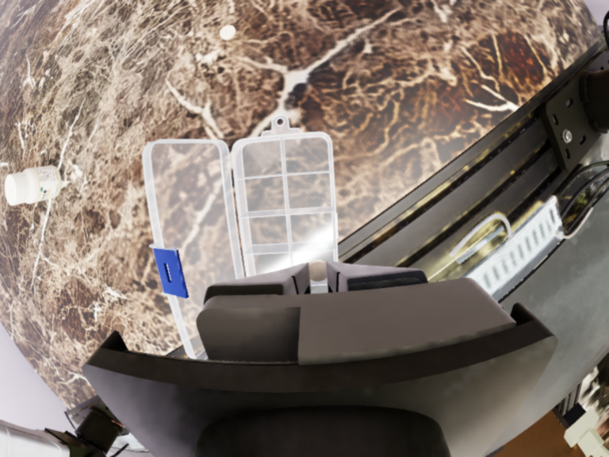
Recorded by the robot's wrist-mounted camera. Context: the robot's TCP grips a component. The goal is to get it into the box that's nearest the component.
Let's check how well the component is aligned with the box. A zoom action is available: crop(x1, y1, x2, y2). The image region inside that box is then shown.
crop(250, 180, 360, 290)
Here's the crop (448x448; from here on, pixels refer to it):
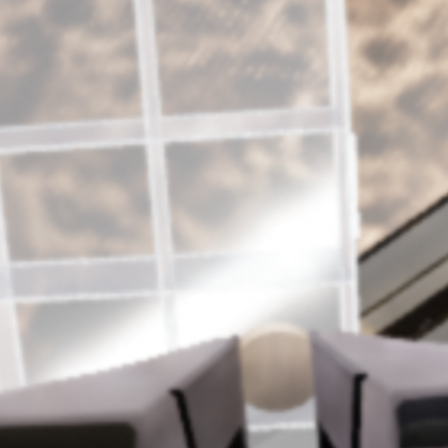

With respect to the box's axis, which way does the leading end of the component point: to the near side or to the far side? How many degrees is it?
8° to the near side

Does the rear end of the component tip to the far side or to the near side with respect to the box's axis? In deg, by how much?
8° to the far side

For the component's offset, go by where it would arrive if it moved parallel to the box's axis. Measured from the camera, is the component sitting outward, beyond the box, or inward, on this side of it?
Outward

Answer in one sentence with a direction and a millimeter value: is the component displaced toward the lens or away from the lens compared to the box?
It is displaced 10.2 mm away from the lens.
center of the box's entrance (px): (252, 212)
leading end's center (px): (275, 358)
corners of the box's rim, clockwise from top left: (150, 143), (344, 131), (351, 279), (163, 290)
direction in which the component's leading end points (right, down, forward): [-0.01, -0.39, 0.92]
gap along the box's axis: 0.0340 m
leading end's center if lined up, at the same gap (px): (251, 283)
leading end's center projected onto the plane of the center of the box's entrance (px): (272, 274)
